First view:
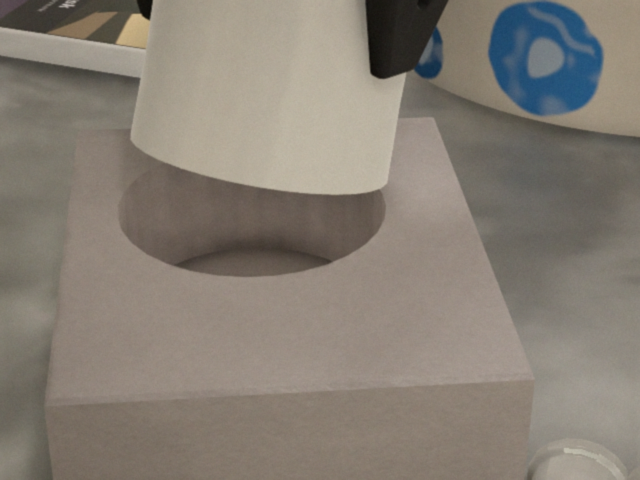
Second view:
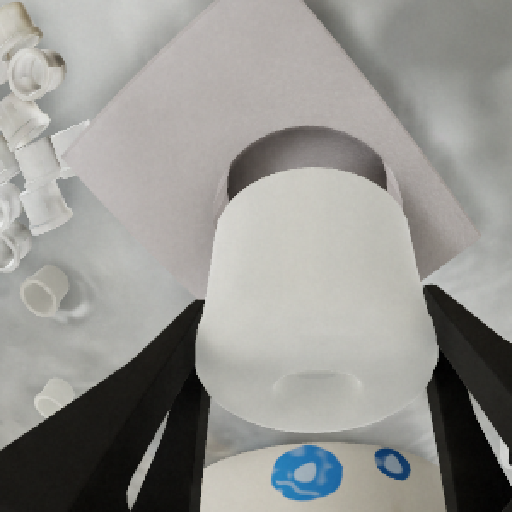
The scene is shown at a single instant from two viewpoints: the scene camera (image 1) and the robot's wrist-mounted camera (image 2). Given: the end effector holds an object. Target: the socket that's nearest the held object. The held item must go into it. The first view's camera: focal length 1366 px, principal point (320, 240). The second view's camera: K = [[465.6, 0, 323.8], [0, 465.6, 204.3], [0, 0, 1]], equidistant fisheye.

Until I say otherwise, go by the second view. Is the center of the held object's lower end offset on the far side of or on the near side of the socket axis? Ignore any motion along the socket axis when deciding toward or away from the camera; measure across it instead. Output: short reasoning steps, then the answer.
The second view: leading end at (312, 248), socket at (308, 220)
The first view: leading end at (259, 156), socket at (252, 205)
Let g be the gap along the axis, d the offset away from the second view's camera, and s the offset to the right in the second view
s ≈ 1.0 mm
In the second view it looks 8.2 mm out along the axis: 0.38 g + 0.92 d - 0.01 s = 8.2
In the first view it looks 10.7 mm out along the axis: 0.87 g + 0.4 d + 0.28 s = 10.7
Solving: g = 9.7 mm, d = 4.9 mm
So: Far side

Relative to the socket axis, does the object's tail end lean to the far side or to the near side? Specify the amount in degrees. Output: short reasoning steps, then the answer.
Leading end at (312, 248)
30 mm back along its center line: (315, 331)
If it were straight, that would be at (315, 303)
The difference has a component of 31.6 px to the far side
At about 3.37 px/mm, that's 31.6 / 3.37 = 9.4 mm
Its tail end leans asin(9.4 / 30) = 18° that way, so its leading end points to the near side
So: 18° to the far side

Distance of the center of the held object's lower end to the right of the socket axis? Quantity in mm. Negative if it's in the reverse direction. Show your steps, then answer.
Leading end at (312, 248), socket at (308, 220)
Gap along the axis ≈ 9.7 mm
Pushed straight in, it lands at (312, 234)
Its miss has a component of 3.1 px right
Scale that way ≈ 3.21 px/mm
Offset = 3.1 / 3.21 = 1.0 mm
So: 1.0
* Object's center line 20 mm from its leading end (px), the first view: (275, 68)
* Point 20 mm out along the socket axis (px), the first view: (250, 124)
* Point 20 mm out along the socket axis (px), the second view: (309, 248)
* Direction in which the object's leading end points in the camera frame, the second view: [-0.04, -0.63, 0.78]
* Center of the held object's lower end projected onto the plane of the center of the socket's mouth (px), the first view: (260, 195)

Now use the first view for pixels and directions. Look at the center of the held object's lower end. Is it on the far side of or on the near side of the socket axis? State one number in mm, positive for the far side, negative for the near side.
4.5

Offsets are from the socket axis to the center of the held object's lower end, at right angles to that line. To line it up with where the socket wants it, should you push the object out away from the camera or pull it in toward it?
Pull in
